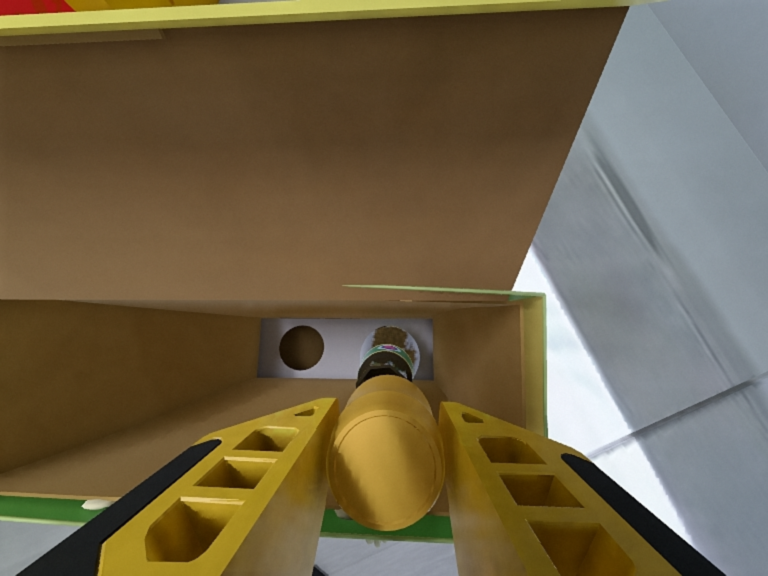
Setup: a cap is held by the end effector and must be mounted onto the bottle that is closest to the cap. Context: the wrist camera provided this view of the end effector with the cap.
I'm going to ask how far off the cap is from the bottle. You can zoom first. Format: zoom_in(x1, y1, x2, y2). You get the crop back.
zoom_in(310, 330, 480, 500)
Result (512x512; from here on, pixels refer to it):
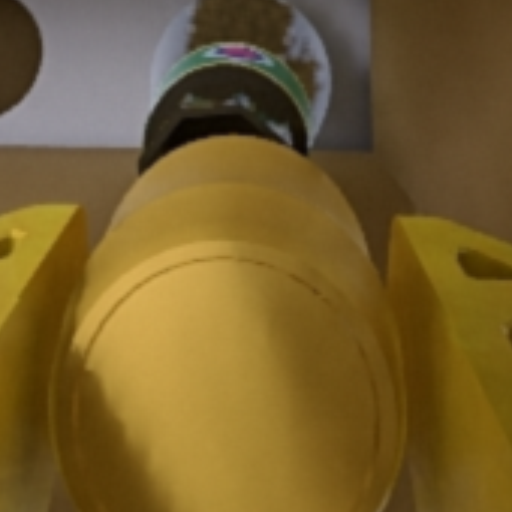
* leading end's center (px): (235, 269)
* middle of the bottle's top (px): (217, 186)
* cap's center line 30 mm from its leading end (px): (226, 394)
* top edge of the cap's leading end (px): (234, 134)
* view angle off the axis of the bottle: 14.2°
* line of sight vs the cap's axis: 20.1°
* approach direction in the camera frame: [0.05, 0.13, 0.99]
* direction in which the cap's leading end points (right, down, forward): [0.04, 0.11, 0.99]
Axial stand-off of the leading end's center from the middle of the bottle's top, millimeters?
Unclear when looking along the axis: roughly 26 to 42 mm. A side view would settle it.
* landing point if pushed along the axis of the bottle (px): (241, 201)
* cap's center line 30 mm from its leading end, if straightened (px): (224, 386)
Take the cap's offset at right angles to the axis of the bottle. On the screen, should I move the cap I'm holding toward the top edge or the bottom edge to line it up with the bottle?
top
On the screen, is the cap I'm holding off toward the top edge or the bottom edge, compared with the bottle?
bottom
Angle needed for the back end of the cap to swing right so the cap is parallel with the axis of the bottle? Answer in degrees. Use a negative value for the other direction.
-0.5
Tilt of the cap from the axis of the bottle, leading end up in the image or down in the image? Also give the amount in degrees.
up, 1.3°
